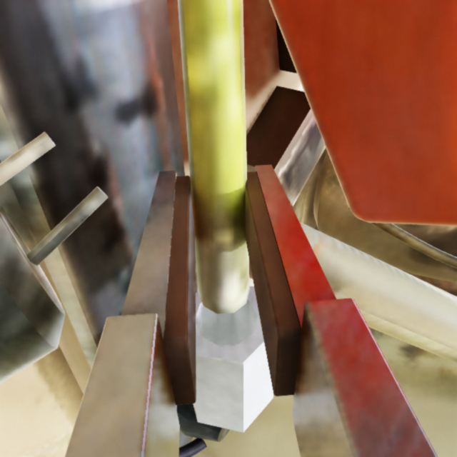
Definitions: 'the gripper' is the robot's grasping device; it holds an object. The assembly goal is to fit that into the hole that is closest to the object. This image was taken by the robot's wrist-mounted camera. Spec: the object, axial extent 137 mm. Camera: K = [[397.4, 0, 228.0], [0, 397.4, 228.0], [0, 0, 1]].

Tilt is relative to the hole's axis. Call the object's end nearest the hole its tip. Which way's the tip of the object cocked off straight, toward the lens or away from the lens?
Away
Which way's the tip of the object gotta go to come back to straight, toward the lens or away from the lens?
Toward
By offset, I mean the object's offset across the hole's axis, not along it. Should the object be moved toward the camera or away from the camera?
away from the camera
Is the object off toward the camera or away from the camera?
toward the camera
